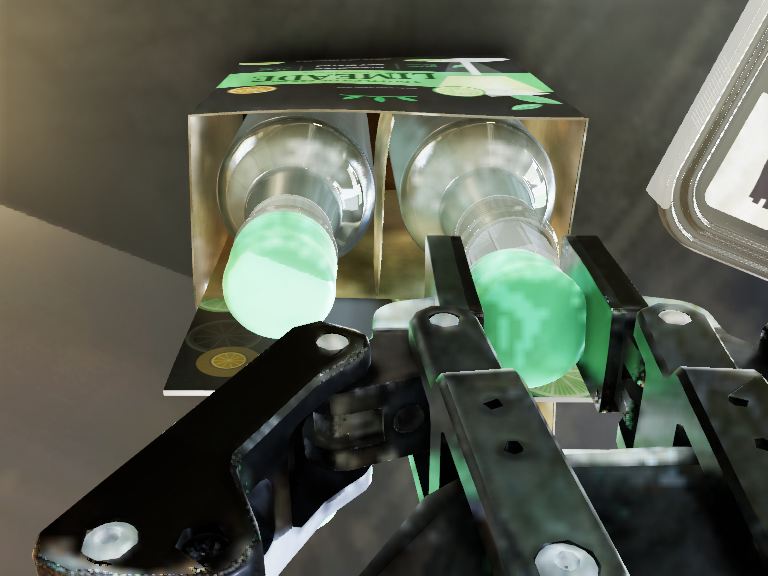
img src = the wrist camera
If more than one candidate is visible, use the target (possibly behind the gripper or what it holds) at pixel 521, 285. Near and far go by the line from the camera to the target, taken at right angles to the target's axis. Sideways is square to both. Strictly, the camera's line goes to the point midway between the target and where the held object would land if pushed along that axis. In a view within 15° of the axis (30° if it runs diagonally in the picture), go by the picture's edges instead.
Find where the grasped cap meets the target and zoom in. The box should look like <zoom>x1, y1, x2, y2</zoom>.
<zoom>420, 190, 620, 390</zoom>
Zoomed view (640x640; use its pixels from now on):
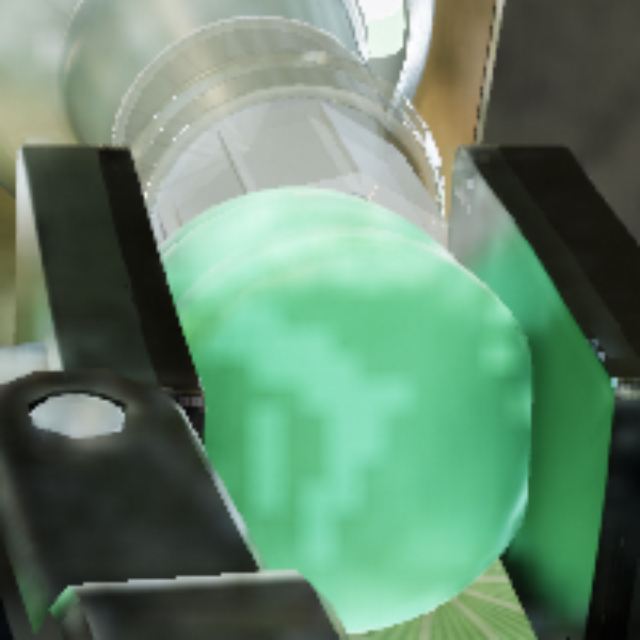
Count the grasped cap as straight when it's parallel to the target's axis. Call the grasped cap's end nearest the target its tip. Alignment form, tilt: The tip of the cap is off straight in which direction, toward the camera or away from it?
The tip is off straight by 10° away from the camera.
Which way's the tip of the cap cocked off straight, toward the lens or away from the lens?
Away
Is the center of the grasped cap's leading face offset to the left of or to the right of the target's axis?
Left
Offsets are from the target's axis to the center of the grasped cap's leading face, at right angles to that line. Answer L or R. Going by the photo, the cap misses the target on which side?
L
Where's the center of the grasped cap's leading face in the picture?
(289, 368)
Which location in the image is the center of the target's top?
(325, 304)
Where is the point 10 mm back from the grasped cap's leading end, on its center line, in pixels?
(319, 407)
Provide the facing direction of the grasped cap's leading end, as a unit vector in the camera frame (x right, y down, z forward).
[-0.04, -0.23, 0.97]
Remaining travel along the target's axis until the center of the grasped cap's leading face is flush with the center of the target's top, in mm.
9.9 mm
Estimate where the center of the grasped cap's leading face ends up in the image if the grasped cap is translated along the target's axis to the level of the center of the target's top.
(262, 307)
